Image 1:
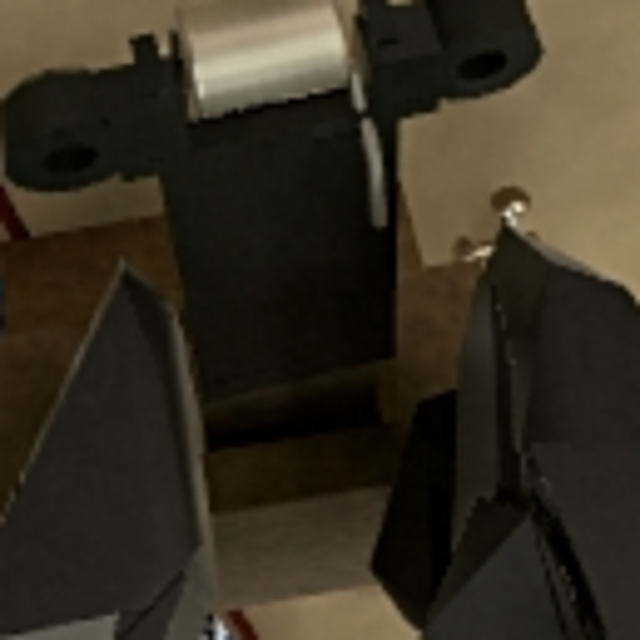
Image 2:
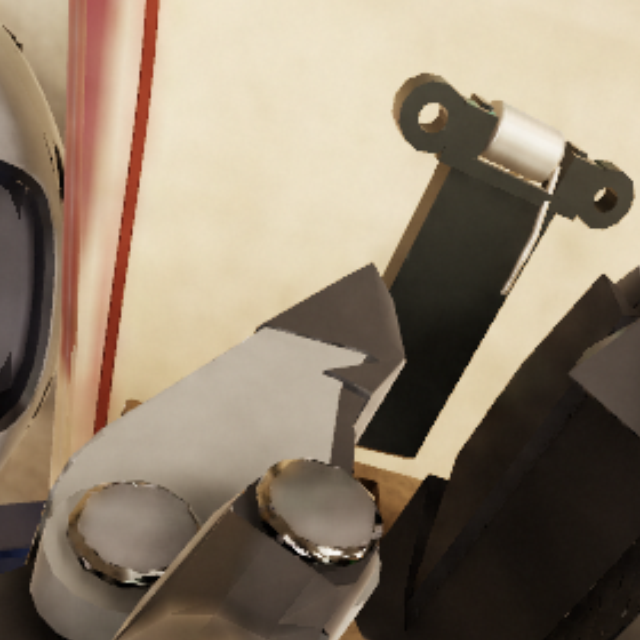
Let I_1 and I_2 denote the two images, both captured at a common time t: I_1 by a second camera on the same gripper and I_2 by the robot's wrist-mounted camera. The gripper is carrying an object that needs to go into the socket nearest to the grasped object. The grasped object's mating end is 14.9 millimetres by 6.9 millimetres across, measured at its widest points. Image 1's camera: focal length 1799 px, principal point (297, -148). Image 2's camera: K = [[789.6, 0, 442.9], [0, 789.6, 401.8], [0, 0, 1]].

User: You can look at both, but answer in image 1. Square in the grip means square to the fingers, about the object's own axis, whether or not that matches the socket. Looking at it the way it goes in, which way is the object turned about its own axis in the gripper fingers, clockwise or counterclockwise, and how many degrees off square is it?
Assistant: 10° counterclockwise
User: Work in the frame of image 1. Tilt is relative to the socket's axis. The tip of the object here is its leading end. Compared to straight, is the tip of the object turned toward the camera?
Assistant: Yes
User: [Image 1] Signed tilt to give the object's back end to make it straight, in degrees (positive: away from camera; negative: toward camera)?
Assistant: -5°
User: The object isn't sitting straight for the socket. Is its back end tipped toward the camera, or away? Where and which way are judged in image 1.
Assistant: Away
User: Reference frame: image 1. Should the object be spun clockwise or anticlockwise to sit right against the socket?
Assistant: clockwise
